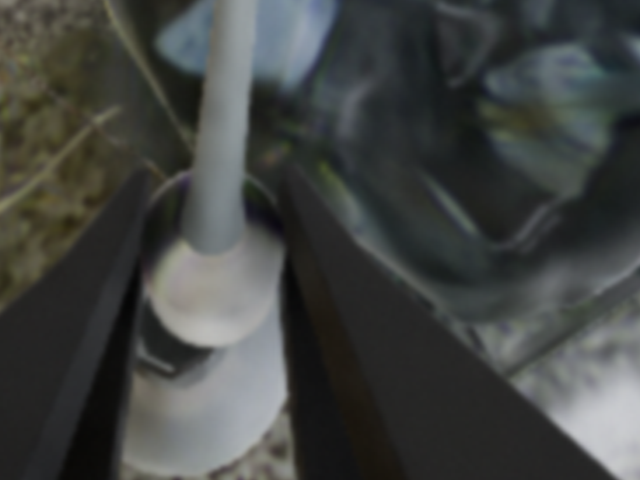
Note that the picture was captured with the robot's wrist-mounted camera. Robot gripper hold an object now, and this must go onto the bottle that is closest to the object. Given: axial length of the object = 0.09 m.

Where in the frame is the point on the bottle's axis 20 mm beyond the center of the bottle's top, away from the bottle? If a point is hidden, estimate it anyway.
(163, 309)

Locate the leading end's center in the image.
(212, 272)

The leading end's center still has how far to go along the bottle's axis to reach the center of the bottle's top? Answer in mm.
Hard to tell from nearly end-on: roughly 0 to 14 mm. A look from the side would settle it.

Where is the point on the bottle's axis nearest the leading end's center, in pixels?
(169, 315)

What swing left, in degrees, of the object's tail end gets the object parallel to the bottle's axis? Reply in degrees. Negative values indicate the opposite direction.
0

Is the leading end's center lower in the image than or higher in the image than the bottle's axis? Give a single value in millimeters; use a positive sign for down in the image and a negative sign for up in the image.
-7.3

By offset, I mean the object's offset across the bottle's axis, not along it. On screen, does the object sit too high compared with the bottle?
Yes

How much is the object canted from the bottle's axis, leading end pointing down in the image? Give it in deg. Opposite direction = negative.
11

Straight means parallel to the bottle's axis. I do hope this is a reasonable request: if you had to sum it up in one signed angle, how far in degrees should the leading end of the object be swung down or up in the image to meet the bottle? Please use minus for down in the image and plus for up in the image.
+11°

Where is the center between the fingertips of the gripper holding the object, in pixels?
(213, 192)

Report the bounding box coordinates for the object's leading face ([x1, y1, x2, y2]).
[146, 207, 277, 347]

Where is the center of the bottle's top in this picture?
(171, 317)

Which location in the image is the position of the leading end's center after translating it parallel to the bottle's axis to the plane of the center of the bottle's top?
(212, 275)
